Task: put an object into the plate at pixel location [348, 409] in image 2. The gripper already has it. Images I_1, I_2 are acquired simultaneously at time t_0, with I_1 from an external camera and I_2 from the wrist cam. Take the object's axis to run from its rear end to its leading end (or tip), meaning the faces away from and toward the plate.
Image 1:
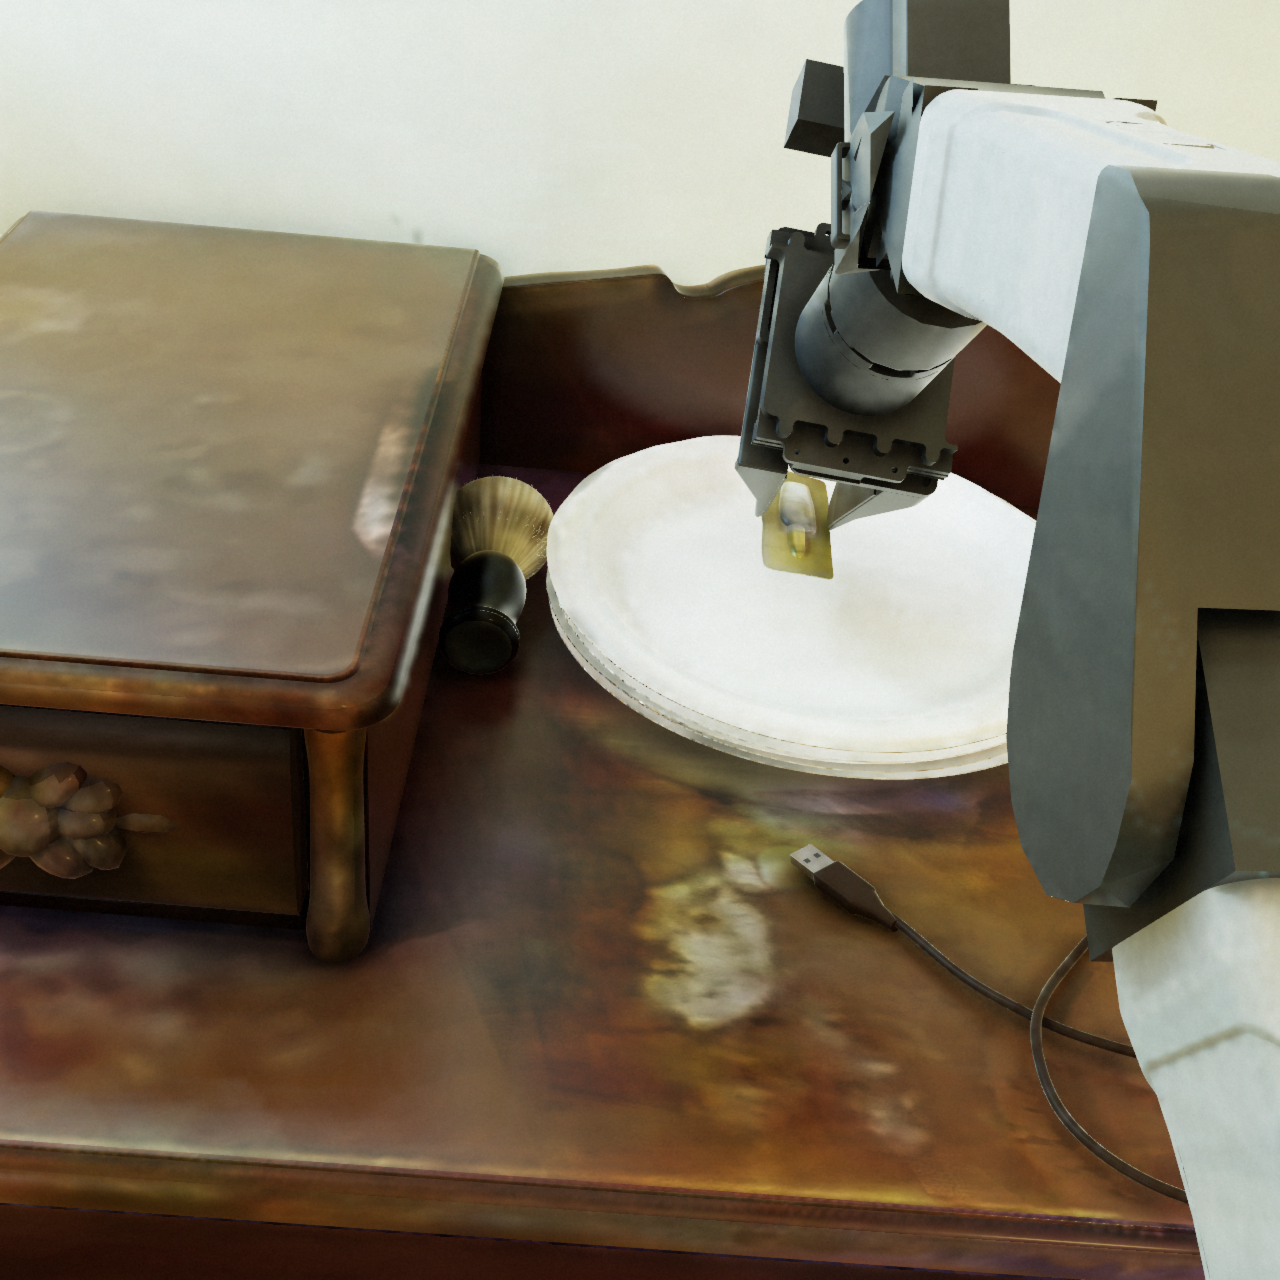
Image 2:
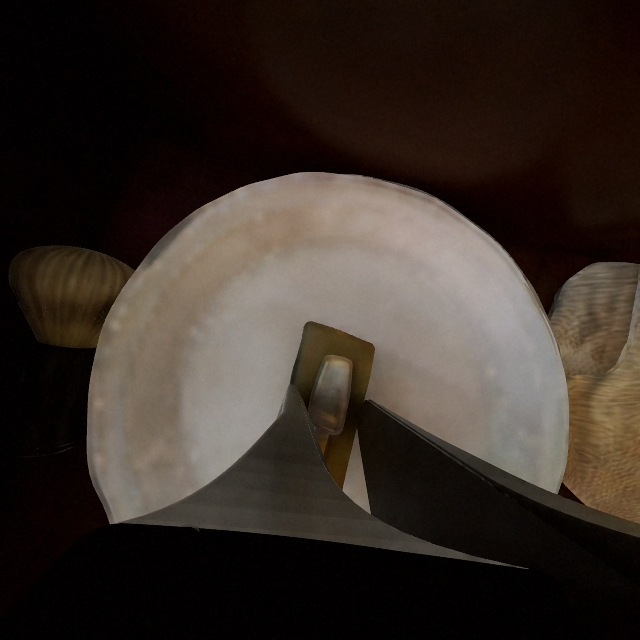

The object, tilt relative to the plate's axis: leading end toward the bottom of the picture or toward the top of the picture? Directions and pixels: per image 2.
up
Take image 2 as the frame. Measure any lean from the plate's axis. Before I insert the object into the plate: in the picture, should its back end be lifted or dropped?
Lifted
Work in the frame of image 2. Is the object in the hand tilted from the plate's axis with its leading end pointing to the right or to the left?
left
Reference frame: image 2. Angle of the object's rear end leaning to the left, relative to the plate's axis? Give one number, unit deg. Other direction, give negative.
-5
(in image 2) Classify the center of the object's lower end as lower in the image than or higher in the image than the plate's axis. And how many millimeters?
5 mm higher
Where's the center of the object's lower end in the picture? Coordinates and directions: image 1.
(793, 521)
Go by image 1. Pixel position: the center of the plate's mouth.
(823, 574)
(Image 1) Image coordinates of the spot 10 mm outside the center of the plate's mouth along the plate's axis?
(826, 555)
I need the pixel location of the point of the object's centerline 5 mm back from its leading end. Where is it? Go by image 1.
(796, 513)
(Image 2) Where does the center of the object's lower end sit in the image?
(322, 411)
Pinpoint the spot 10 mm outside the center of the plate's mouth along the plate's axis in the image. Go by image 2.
(353, 413)
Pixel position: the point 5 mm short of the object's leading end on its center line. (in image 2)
(325, 416)
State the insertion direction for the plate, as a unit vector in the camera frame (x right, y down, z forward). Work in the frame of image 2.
[-0.10, 0.11, 0.99]
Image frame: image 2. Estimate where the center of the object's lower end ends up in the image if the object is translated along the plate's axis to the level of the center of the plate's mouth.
(317, 400)
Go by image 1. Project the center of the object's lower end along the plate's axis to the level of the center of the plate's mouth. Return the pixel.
(785, 569)
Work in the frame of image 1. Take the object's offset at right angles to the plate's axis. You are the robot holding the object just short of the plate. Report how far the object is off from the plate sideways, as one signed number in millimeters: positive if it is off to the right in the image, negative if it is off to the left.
-17 mm
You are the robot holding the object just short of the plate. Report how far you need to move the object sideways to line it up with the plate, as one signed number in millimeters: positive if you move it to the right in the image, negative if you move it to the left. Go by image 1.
+17 mm
